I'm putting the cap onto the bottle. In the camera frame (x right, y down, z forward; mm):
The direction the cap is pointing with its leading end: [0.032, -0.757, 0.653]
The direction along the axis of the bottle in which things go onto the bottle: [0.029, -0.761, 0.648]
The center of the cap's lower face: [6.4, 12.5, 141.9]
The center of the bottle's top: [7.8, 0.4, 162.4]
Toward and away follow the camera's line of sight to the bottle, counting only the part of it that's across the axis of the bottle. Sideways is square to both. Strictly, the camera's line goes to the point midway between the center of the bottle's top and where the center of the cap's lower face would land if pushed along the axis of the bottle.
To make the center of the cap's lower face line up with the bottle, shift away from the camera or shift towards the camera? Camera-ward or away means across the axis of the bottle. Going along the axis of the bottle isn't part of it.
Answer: Away
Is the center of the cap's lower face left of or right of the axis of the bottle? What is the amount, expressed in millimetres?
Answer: 0.4 mm left
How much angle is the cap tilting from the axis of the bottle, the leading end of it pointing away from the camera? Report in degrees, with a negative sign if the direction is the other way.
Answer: 0
